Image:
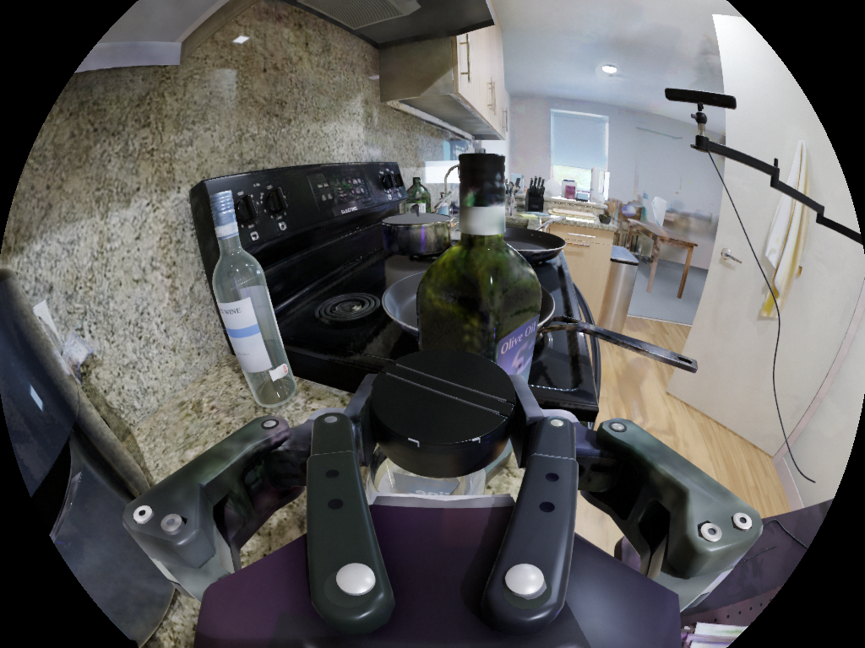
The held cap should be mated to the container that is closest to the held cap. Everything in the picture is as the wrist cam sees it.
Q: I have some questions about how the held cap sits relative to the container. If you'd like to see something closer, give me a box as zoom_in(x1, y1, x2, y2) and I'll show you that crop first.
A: zoom_in(330, 330, 590, 590)
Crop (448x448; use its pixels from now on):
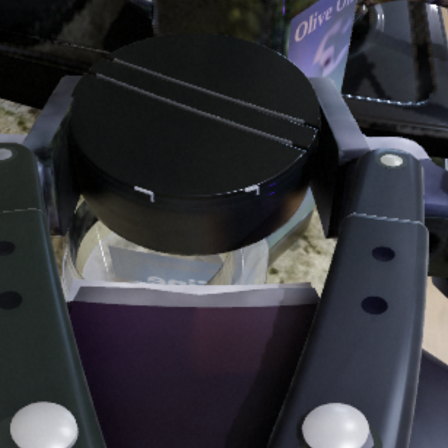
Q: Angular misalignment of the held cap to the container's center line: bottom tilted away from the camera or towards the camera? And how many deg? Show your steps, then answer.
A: If it were straight, the held cap would be seen about 42° from end-on
It's seen about 44° from end-on
Its top leans 44 - 42 = 2° away from the camera, so its bottom points towards the camera
Answer: 2° towards
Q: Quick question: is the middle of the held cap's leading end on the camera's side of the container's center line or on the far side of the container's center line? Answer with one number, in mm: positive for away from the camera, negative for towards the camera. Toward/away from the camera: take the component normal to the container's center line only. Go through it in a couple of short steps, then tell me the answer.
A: Bottom at (194, 161), container at (148, 232)
Gap along the axis ≈ 35.7 mm
Pushed straight on, it lands at (194, 242)
Its miss has a component of 12.5 px towards the camera
Scale that way ≈ 2.75 px/mm
Offset = 12.5 / 2.75 = 4.5 mm
Answer: -4.5
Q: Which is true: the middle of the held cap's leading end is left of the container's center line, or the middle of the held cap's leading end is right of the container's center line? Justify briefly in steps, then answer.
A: Bottom at (194, 161), container at (148, 232)
Gap along the axis ≈ 35.7 mm
Pushed straight on, it lands at (194, 242)
Its miss has a component of 45.3 px right
Scale that way ≈ 3.46 px/mm
Offset = 45.3 / 3.46 = 13.1 mm
Answer: Right
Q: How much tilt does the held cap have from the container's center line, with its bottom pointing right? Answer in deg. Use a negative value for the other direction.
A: -1
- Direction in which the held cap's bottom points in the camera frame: [0.02, 0.89, 0.46]
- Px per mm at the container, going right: 3.4
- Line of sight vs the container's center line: 35°
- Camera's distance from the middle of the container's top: 15.8 cm
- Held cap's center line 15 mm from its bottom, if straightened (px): (193, 116)
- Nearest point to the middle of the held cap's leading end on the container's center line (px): (139, 151)
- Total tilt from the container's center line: 1°
